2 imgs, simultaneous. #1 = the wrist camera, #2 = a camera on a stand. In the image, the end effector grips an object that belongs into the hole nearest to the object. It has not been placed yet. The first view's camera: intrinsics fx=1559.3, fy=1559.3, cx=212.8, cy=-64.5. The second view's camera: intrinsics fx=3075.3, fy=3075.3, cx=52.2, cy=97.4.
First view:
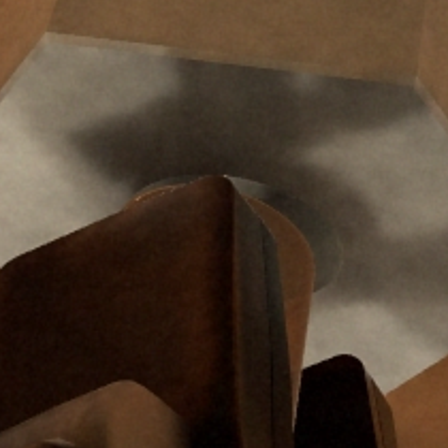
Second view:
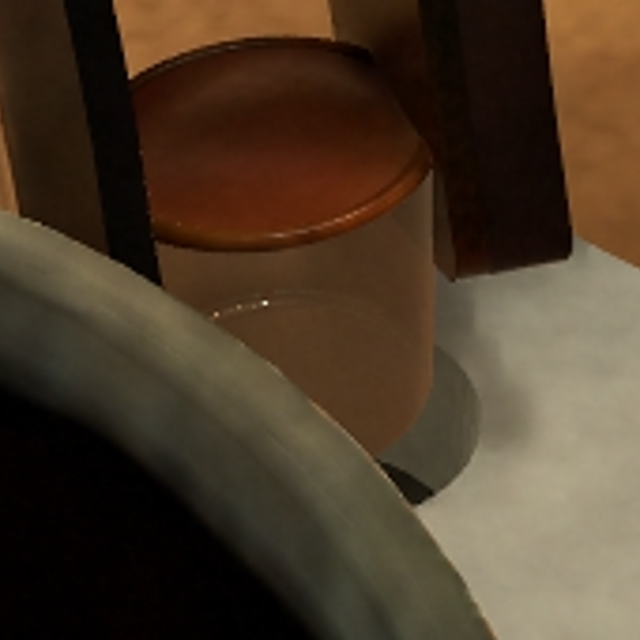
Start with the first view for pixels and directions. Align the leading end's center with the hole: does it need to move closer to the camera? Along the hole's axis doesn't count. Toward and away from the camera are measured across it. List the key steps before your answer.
The first view: leading end at [213, 248], hole at [232, 240]
The second view: leading end at [281, 391], hole at [315, 412]
Let g be the gap along the axis, d the offset away from the first view's camera, and s the offset to the right in the first view
s ≈ -1.5 mm
In the first view it looks 1.0 mm out along the axis: 0.85 g + 0.53 d = 1.0
In the second view it looks -2.1 mm across the axis (right is positive): 0.96 d + 0.29 s = -2.1
Solving: g = 2.3 mm, d = -1.7 mm
So: no
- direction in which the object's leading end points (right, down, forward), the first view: [0.18, -0.63, 0.75]
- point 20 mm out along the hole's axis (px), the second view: [328, 140]
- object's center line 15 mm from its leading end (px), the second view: [261, 185]
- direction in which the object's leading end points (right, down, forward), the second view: [0.11, 0.83, 0.55]
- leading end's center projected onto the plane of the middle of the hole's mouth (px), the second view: [280, 420]
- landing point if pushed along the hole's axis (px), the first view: [217, 226]
